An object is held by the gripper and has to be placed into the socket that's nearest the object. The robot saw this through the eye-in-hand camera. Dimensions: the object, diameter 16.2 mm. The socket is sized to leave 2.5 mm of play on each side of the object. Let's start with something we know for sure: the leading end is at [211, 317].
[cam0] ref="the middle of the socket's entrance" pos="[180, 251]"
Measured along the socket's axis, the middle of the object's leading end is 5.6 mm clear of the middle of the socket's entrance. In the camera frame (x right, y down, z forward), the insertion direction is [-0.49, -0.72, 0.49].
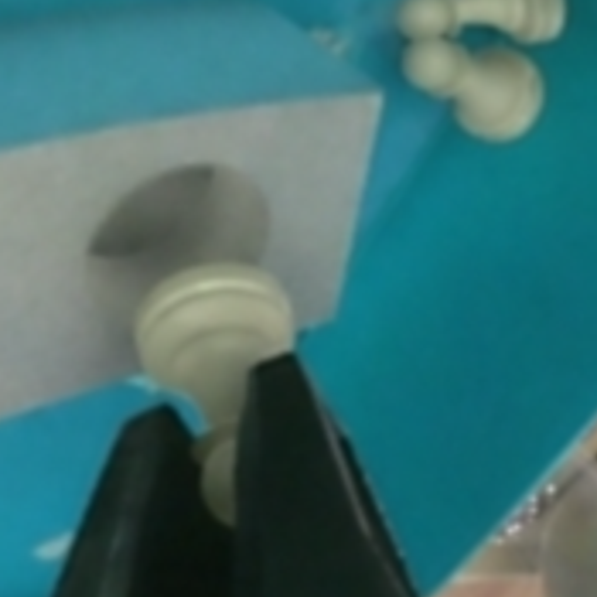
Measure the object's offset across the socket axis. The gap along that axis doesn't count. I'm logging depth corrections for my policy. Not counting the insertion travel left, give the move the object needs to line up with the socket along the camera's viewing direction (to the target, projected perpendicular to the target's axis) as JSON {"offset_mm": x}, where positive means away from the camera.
{"offset_mm": -5}

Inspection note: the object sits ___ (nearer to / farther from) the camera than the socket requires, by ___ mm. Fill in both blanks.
Farther from, 5 mm

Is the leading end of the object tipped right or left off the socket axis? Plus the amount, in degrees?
right, 17°

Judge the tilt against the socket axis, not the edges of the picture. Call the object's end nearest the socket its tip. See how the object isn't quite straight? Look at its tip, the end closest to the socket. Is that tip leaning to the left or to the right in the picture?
Right

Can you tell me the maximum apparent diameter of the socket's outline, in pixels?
203 px

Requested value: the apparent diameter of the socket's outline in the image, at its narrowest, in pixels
147 px

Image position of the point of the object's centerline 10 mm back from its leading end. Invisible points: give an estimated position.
[227, 392]

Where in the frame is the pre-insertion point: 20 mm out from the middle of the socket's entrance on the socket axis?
[269, 377]

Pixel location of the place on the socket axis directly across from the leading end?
[202, 282]

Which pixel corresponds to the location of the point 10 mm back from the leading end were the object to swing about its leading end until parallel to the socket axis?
[255, 380]

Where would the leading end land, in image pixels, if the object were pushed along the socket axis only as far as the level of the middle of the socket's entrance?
[190, 286]
